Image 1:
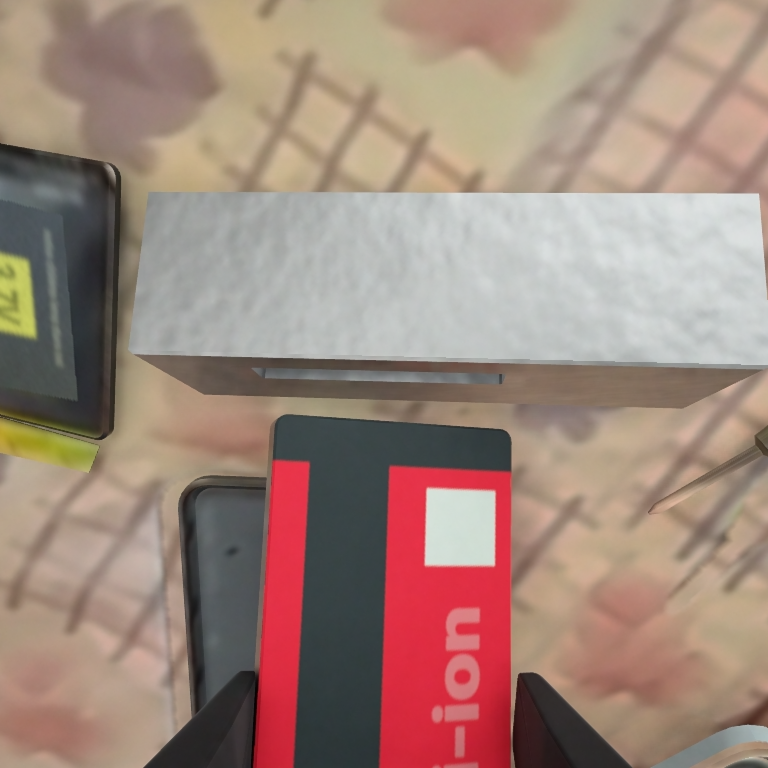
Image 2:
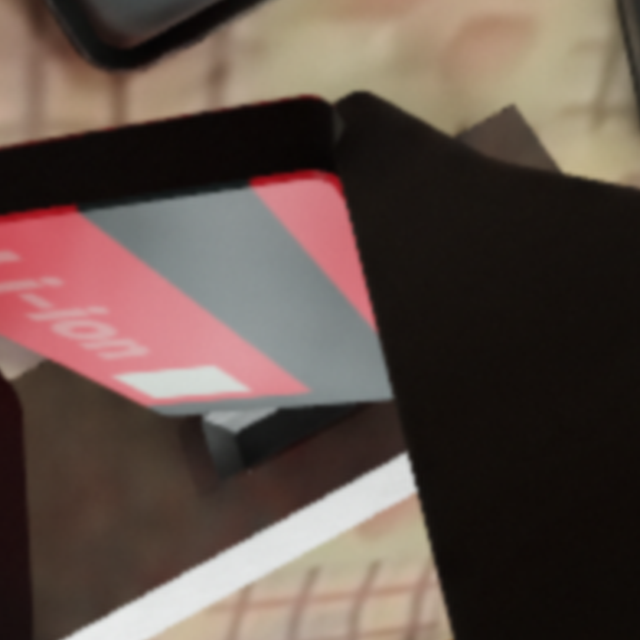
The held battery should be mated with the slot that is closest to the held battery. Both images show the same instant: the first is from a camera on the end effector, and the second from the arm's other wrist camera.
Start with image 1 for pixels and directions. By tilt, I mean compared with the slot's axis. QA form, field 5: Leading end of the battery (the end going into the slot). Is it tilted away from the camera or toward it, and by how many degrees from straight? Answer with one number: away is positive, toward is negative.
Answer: -2°
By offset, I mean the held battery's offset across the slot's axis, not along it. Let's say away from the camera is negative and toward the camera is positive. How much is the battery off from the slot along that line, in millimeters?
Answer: +0.8 mm
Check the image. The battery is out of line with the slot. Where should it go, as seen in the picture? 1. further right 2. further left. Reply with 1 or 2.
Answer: 2
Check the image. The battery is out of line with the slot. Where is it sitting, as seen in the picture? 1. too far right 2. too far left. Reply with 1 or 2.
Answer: 1
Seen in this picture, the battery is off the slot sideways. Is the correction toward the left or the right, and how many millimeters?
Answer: Toward the left, 3.0 mm
